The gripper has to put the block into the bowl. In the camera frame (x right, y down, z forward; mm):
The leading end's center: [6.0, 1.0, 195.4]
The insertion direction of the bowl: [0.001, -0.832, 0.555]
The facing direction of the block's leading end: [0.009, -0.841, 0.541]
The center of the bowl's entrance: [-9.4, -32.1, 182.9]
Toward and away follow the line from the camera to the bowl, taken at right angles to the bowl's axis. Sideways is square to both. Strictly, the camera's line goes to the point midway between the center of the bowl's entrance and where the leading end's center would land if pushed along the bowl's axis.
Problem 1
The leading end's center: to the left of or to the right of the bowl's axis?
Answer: Right
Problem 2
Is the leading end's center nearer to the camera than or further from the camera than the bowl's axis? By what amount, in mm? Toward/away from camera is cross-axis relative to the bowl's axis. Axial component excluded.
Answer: 28.6 mm further
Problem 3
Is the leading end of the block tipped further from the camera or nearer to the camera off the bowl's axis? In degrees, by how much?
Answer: 1° nearer
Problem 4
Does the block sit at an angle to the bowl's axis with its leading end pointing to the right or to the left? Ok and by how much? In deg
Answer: 0°
